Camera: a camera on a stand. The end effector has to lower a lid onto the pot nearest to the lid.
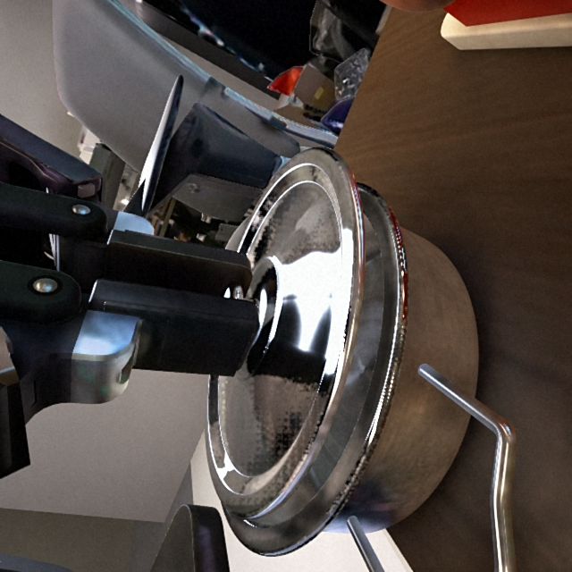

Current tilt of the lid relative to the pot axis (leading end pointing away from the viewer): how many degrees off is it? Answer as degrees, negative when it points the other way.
0
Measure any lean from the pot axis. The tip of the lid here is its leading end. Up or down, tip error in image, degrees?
Up 5°
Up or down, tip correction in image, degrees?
Down 5°
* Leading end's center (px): (264, 319)
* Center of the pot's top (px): (279, 344)
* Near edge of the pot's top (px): (390, 386)
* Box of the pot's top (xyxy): [213, 180, 402, 555]
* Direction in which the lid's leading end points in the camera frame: [0.90, 0.24, 0.37]
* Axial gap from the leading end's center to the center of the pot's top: 6.5 mm
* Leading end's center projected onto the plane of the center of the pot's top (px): (285, 326)
